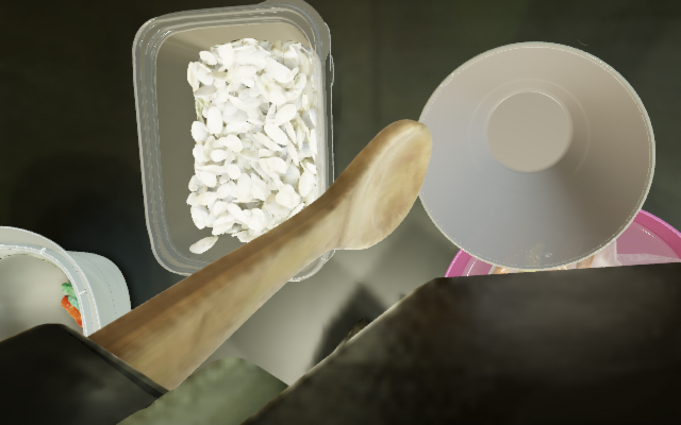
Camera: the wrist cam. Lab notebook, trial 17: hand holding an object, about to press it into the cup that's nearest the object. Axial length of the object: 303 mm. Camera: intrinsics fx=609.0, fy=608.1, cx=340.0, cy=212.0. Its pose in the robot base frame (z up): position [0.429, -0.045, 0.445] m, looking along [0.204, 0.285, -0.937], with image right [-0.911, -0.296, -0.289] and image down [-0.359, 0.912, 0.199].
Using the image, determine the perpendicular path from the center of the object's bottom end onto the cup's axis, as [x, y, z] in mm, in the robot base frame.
[-40.7, -16.3, 0.0]
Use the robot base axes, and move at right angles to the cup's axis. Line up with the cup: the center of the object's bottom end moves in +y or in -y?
-y
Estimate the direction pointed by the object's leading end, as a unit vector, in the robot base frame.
[-0.04, -0.09, -1.00]
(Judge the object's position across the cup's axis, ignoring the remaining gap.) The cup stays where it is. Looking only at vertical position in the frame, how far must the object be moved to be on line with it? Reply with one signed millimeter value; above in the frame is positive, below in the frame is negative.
+2.9 mm
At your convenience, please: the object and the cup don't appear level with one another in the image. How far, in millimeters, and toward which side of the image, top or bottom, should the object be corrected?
Toward the top, 2.9 mm
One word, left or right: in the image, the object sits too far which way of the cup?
left
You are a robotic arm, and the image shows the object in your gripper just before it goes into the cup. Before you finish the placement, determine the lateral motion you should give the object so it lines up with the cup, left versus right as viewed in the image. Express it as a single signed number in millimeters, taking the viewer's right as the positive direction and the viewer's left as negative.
+43.8 mm
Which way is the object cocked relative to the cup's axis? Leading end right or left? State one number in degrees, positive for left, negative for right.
-4
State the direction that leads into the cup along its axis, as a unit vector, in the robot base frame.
[0.00, 0.00, -1.00]
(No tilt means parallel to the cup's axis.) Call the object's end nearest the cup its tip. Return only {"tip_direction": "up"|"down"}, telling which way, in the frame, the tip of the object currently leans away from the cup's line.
{"tip_direction": "up"}
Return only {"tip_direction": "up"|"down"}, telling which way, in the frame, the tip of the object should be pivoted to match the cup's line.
{"tip_direction": "down"}
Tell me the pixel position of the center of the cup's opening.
(526, 160)
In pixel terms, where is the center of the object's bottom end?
(421, 165)
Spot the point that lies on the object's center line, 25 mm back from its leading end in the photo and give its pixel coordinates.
(406, 177)
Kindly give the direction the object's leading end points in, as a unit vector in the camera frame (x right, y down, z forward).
[0.35, -0.26, 0.90]
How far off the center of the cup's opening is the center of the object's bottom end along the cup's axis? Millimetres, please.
Unclear from nearly end-on: probably 0 to 28 mm. A look from the side would help.
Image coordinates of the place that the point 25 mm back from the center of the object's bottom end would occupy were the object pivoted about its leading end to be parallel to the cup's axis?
(410, 173)
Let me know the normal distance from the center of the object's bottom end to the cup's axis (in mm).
43.9 mm
